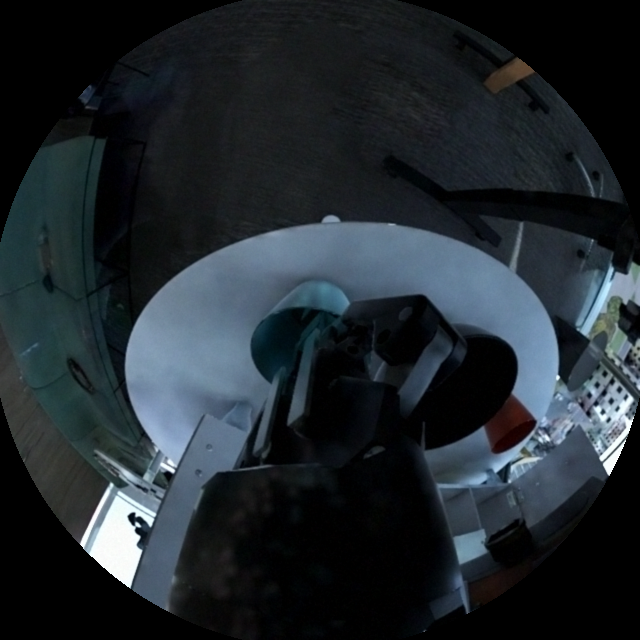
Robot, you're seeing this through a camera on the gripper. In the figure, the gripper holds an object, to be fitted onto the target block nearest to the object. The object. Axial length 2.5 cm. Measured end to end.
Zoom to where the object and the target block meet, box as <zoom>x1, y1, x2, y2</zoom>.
<zoom>290, 290, 390, 390</zoom>
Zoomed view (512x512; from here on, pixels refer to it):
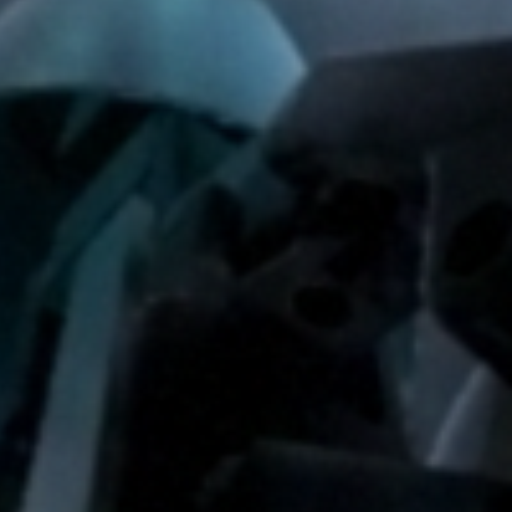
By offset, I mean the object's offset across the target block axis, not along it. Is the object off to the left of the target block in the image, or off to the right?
It's off to the right.
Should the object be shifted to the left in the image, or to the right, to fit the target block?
It should be shifted to the left.
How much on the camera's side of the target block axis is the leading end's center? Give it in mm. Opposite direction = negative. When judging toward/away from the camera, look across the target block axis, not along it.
-0.5
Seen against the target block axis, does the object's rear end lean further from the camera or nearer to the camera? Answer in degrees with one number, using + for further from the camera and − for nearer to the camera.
-6
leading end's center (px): [172, 212]
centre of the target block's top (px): [158, 154]
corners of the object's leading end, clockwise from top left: [160, 103], [288, 203], [183, 312], [58, 220]
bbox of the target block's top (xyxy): [53, 55, 265, 245]
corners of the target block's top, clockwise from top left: [145, 55], [265, 147], [170, 245], [53, 162]
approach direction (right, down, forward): [0.07, -0.46, 0.88]
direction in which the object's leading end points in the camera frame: [0.06, -0.37, 0.93]
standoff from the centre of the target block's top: 17.4 mm
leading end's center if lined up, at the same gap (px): [151, 206]
